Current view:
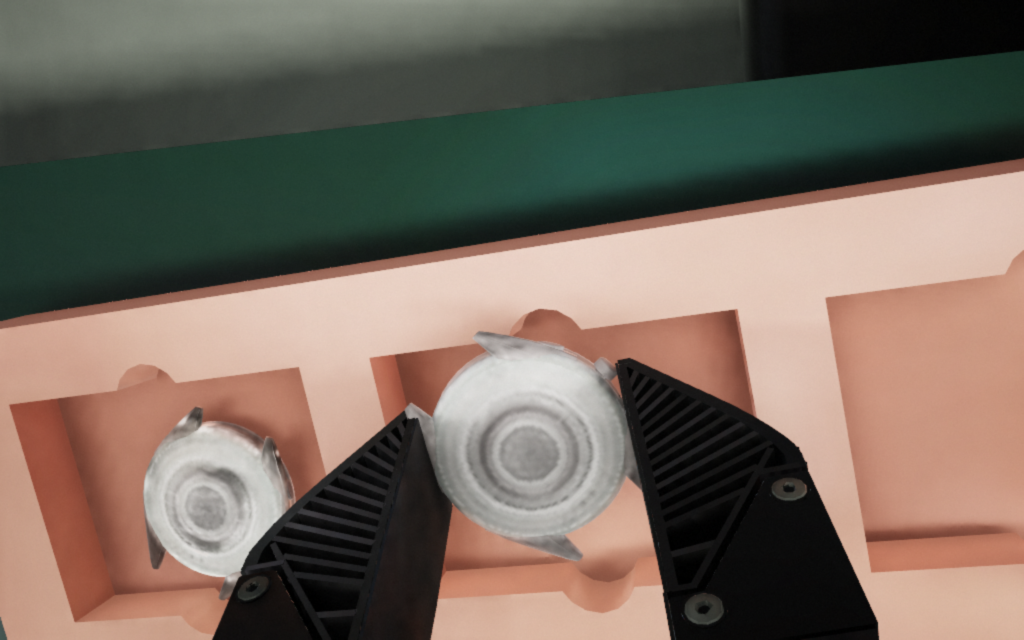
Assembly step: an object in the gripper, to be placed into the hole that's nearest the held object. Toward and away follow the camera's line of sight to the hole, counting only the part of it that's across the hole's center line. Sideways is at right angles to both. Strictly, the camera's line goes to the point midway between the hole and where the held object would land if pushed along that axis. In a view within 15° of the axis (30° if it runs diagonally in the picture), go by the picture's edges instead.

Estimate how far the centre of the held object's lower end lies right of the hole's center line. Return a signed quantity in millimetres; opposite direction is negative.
-10.6
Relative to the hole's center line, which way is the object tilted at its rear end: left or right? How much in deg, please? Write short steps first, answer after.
Leading end at (531, 434)
10 mm back along its center line: (529, 453)
If it were straight, that would be at (521, 448)
The difference has a component of 8.5 px right
At about 4.99 px/mm, that's 8.5 / 4.99 = 1.7 mm
Its rear end leans asin(1.7 / 10) = 10° that way, so its leading end points left
So: 10° right
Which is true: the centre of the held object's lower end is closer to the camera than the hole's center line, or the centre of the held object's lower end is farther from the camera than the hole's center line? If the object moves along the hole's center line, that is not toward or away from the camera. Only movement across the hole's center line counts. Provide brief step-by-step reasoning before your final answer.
Leading end at (531, 434), hole at (570, 463)
Gap along the axis ≈ 12.0 mm
Pushed straight in, it lands at (540, 420)
Its miss has a component of 22.5 px closer to the camera
Scale that way ≈ 4.2 px/mm
Offset = 22.5 / 4.2 = 5.4 mm
So: closer
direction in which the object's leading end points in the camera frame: [0.06, -0.23, 0.97]
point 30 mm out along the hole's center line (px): (549, 511)
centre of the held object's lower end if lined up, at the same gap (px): (563, 480)
